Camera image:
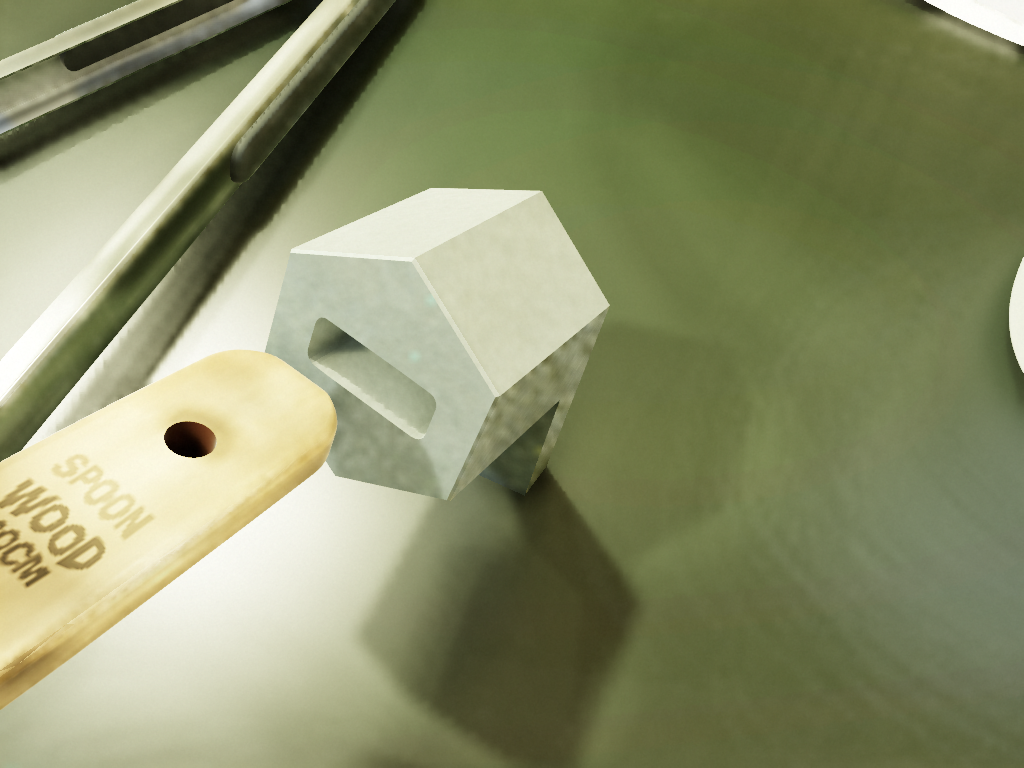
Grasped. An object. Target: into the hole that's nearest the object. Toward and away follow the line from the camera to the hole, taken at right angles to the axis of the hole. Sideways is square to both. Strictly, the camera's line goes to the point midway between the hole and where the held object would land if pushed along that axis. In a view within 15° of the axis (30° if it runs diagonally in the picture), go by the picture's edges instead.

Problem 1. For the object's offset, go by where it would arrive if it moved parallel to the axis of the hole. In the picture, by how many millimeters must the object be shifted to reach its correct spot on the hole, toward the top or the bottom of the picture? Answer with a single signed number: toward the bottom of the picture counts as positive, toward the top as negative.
+4 mm
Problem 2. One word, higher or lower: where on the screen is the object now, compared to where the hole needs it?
higher
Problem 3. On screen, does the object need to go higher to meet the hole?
No
